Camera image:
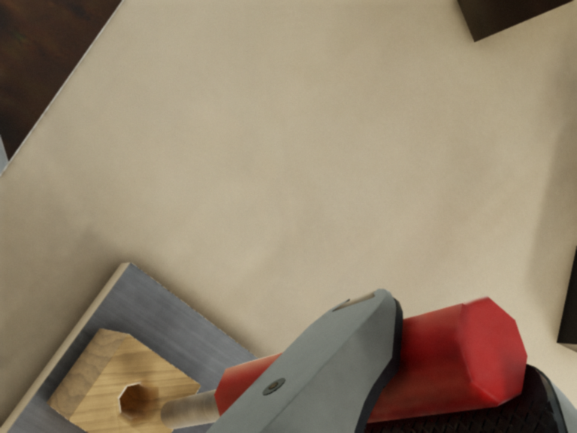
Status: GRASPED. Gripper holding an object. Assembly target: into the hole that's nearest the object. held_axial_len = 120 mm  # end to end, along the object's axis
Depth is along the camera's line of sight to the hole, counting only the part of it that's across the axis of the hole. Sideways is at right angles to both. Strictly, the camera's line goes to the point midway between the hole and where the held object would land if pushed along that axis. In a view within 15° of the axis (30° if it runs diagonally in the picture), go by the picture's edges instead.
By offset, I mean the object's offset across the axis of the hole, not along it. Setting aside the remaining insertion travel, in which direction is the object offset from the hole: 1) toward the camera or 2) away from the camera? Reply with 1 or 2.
2
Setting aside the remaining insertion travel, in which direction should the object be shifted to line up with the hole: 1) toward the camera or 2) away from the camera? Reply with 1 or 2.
1
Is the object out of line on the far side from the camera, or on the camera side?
On the far side from the camera, 8.6 mm.
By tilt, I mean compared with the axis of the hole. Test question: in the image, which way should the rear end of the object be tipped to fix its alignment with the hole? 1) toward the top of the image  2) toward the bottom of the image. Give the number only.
2
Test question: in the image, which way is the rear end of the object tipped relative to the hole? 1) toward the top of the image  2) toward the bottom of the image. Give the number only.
1
